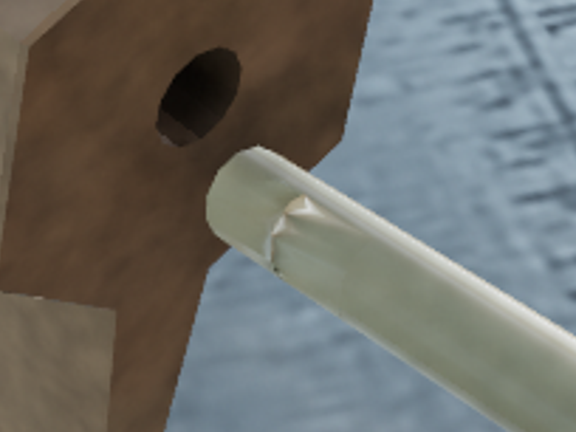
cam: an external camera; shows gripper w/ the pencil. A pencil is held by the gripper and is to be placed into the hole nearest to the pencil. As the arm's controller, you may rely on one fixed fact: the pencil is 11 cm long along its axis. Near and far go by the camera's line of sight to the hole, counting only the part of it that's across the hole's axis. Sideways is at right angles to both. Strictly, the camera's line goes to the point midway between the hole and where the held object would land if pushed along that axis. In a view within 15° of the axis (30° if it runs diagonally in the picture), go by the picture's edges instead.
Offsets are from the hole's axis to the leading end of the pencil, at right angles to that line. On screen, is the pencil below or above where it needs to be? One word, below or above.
below

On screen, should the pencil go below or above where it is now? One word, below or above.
above

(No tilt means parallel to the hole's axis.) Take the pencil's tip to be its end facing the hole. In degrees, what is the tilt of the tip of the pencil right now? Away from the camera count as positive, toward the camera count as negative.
+10.2°

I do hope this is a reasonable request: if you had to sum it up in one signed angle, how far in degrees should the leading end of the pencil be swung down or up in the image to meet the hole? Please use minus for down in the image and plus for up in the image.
+3.6°

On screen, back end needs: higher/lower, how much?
Lower, 3.6°

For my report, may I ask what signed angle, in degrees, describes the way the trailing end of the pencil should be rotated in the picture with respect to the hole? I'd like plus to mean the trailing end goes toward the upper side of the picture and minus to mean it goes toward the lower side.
-3.6°
